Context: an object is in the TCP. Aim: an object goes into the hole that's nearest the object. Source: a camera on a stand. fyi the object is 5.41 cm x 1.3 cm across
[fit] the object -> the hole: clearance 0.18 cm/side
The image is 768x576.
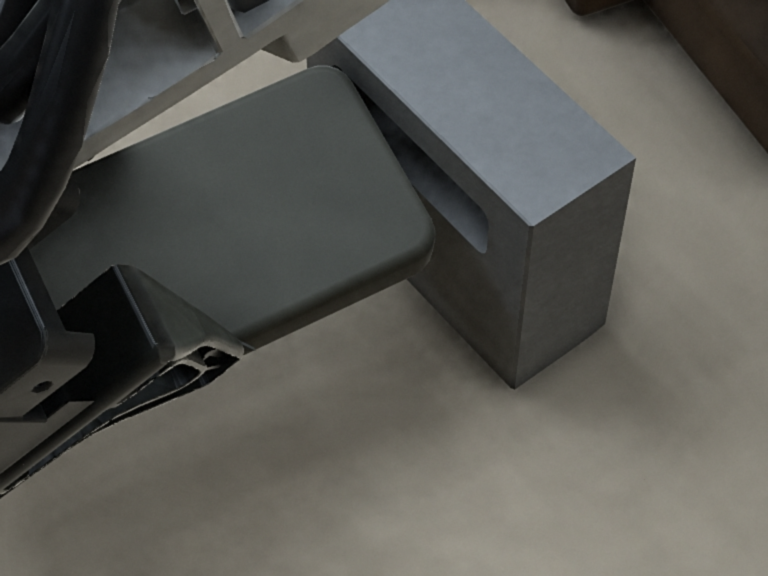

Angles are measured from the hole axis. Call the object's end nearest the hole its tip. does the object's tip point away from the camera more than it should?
no
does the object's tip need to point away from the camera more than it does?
yes
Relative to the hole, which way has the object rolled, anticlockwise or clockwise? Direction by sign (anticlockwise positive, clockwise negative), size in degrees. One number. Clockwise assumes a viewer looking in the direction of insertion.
-11
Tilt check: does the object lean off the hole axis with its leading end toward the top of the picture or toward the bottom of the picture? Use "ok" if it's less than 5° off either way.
Down
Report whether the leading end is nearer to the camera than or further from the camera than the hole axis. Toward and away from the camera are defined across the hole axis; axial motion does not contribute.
Nearer
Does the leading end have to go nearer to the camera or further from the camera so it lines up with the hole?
Further
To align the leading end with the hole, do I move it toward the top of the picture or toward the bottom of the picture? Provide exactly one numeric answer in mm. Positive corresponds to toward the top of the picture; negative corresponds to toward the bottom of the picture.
-2.2
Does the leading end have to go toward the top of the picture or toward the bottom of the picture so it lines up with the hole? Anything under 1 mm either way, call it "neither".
Down
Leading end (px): (390, 157)
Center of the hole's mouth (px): (407, 157)
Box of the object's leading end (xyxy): [343, 68, 440, 247]
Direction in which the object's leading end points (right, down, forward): [0.88, -0.41, 0.22]
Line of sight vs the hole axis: 67°
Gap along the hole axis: 3.9 mm
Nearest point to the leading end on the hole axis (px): (394, 166)
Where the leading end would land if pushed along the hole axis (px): (404, 148)
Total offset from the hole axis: 2.4 mm
